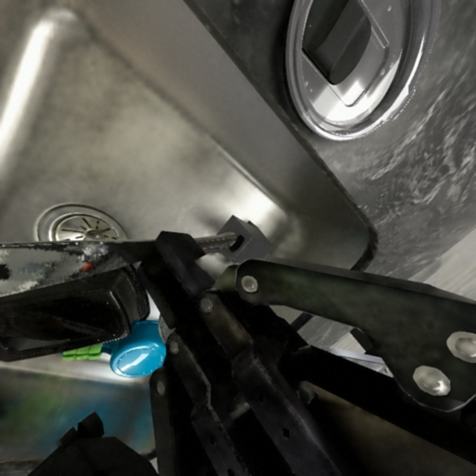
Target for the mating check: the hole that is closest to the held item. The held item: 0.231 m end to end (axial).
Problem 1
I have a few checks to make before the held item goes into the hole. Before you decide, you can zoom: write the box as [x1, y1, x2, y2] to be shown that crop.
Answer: [170, 180, 270, 280]
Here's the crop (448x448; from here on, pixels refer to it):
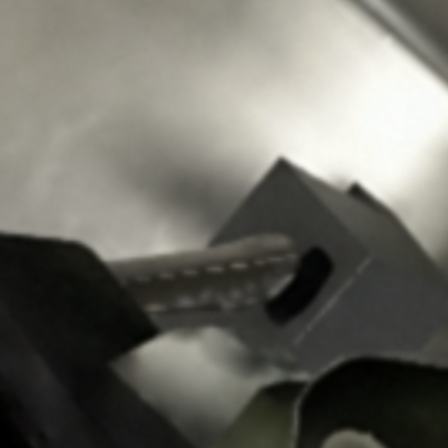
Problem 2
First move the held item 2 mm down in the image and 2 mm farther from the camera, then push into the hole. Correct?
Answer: No. Tilt the held item's back end 9.3° up in the image and 21.1° farther from the camera, pivoting on its leading end. Then make that move, and guide it straight in.
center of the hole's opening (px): [298, 286]
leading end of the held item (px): [279, 270]
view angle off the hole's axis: 37.4°
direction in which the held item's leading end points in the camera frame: [0.31, -0.03, 0.95]
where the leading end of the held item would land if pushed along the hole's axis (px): [306, 280]
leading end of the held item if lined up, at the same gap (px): [271, 276]
